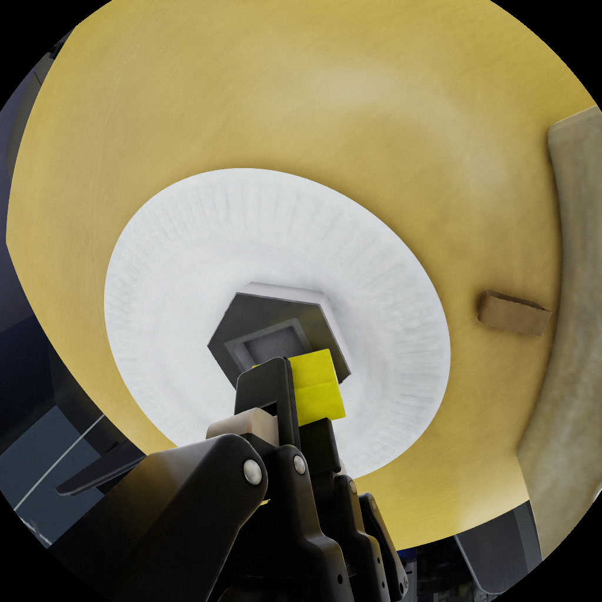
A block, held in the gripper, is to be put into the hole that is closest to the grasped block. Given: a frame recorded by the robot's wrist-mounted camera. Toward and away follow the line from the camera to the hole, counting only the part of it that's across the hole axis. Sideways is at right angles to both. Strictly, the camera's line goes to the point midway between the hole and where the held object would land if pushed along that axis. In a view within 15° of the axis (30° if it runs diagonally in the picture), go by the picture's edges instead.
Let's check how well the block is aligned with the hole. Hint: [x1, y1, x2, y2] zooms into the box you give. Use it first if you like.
[200, 290, 440, 530]
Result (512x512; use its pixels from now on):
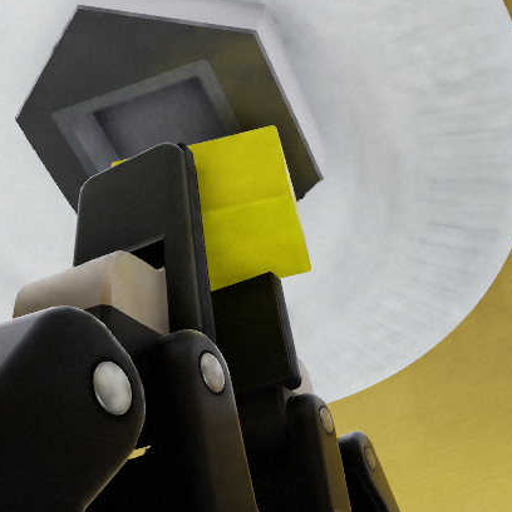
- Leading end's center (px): (209, 186)
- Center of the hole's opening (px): (157, 152)
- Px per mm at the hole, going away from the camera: 3.4
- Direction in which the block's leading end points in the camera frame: [-0.06, -0.52, 0.85]
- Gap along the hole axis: 11 mm
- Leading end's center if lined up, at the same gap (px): (142, 180)
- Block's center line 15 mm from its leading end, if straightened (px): (192, 235)
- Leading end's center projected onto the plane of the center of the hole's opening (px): (219, 157)

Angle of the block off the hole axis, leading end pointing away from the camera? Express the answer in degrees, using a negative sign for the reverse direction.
-5.5

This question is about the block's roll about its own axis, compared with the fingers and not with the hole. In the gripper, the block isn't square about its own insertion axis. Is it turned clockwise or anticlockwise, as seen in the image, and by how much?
clockwise, 14.8°

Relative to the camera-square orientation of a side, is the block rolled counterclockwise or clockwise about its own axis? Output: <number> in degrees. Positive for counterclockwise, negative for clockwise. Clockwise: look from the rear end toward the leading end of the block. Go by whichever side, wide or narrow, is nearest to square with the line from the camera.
13.1

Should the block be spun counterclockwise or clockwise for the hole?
Counterclockwise

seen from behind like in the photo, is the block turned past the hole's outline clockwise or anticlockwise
clockwise

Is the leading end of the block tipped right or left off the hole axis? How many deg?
Left, 17.7 degrees

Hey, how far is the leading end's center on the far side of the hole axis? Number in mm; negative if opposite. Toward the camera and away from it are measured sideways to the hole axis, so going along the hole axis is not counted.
-6

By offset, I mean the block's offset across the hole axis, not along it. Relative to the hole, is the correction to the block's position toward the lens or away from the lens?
Away from the lens
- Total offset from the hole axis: 14 mm
